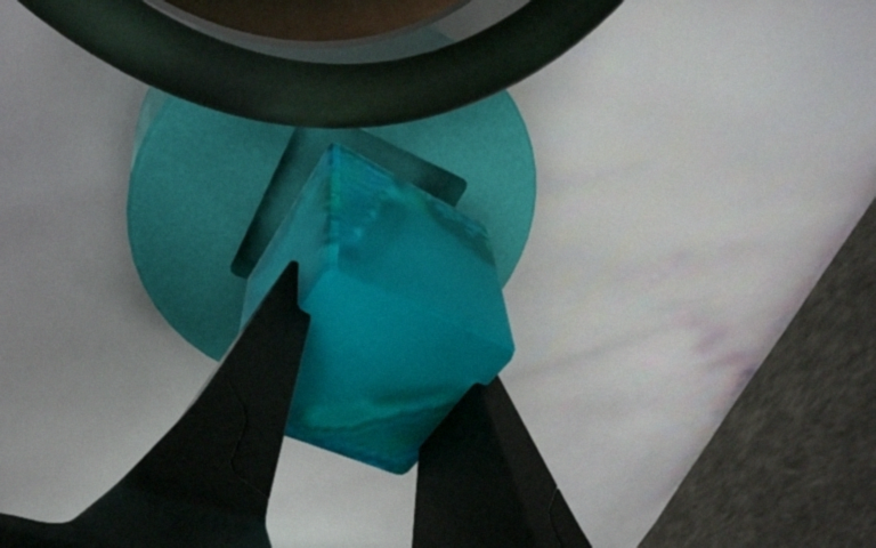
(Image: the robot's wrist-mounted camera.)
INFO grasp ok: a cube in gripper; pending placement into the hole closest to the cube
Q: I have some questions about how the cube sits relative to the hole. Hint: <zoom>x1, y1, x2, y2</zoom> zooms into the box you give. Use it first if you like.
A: <zoom>110, 0, 570, 460</zoom>
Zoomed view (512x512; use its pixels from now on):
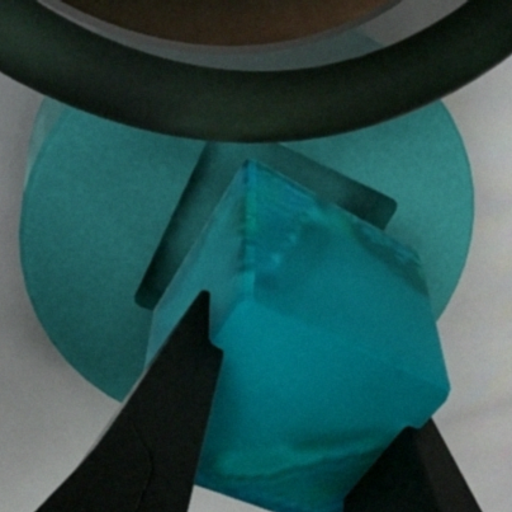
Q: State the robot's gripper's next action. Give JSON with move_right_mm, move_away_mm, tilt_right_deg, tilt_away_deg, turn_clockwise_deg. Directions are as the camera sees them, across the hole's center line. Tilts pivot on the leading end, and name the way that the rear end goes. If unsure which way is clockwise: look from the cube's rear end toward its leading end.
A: {"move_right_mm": -1.0, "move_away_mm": -0.1, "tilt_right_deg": 11, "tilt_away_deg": -1, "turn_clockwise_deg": -3}
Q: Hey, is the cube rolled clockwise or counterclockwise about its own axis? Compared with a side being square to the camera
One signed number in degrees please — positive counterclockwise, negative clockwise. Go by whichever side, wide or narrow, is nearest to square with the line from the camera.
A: -35
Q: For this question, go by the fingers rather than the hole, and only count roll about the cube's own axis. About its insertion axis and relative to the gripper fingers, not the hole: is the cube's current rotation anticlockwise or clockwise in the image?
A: clockwise
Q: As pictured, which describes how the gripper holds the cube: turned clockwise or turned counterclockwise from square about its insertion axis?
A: It's held turned clockwise from square.
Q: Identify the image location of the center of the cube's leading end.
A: [283, 279]
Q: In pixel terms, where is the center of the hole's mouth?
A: [265, 250]
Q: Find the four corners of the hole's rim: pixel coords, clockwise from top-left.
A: [220, 115], [400, 202], [303, 361], [125, 301]
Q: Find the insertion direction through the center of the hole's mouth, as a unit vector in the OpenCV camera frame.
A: [-0.30, -0.51, 0.81]
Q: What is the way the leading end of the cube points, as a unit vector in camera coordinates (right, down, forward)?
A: [-0.12, -0.59, 0.80]
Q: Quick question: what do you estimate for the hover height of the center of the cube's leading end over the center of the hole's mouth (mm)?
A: 13.3 mm
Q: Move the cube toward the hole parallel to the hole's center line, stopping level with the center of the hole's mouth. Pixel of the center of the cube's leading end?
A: [269, 249]
